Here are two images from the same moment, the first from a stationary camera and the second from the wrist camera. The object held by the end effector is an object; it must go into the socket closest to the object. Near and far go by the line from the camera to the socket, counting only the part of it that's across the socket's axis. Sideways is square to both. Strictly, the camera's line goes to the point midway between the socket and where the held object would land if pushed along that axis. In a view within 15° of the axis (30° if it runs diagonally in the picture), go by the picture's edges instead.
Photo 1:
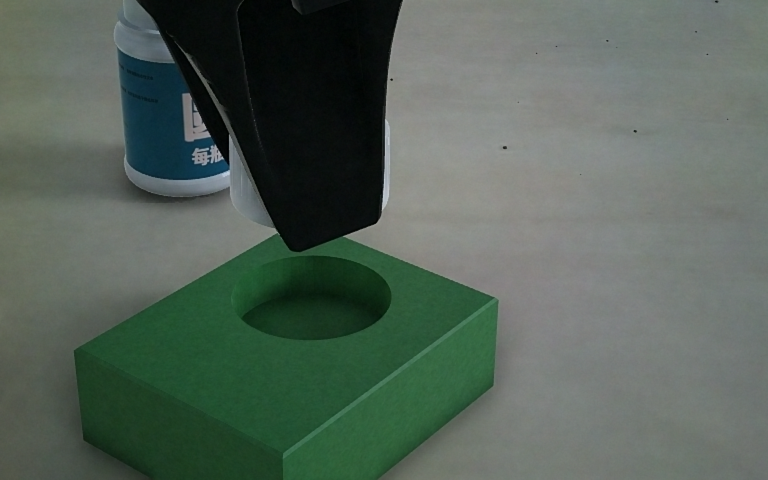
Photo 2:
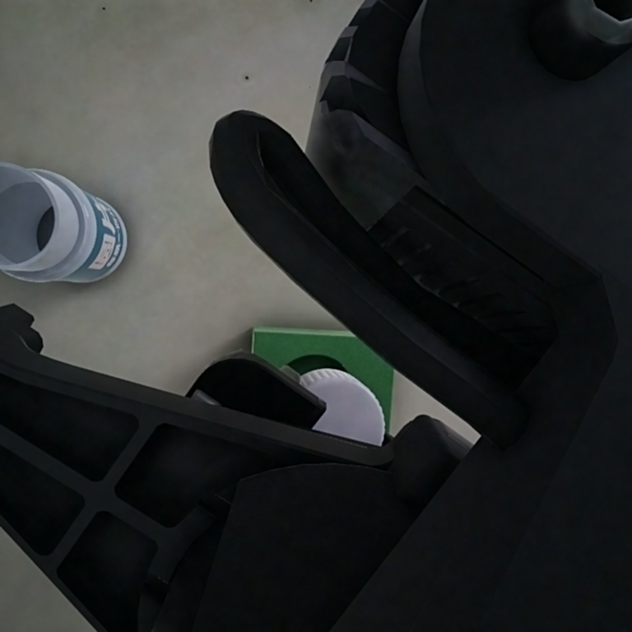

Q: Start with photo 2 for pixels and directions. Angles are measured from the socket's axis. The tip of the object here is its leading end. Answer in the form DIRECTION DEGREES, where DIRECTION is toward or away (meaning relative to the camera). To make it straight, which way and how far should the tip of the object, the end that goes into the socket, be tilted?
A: toward 2.2
